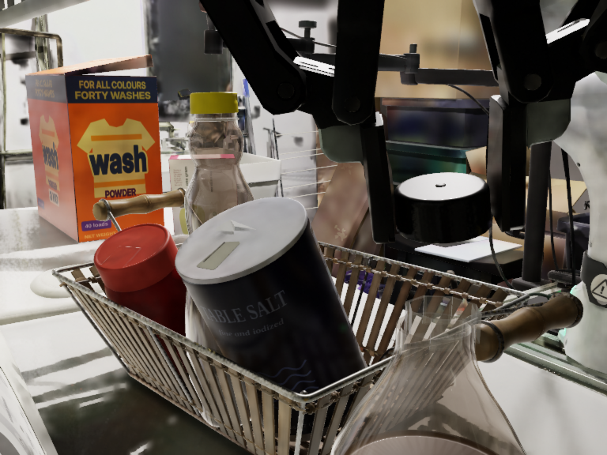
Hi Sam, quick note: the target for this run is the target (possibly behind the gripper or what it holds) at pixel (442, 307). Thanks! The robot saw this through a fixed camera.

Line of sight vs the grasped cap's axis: 68 deg
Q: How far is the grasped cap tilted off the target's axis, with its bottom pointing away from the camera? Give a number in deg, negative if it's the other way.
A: 10
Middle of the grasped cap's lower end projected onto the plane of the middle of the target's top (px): (438, 304)
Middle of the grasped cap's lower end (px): (443, 224)
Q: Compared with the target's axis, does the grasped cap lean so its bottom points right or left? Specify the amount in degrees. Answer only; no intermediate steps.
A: Right, 5 deg
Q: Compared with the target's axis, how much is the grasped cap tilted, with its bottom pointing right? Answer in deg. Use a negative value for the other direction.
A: 5
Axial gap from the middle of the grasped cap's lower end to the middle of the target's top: 26.7 mm
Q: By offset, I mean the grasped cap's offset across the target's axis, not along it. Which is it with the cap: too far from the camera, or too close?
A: Too far from the camera, 2.7 mm.
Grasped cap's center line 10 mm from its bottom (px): (441, 195)
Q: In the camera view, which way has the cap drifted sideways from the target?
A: To the left
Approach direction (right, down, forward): [0.00, 0.98, 0.22]
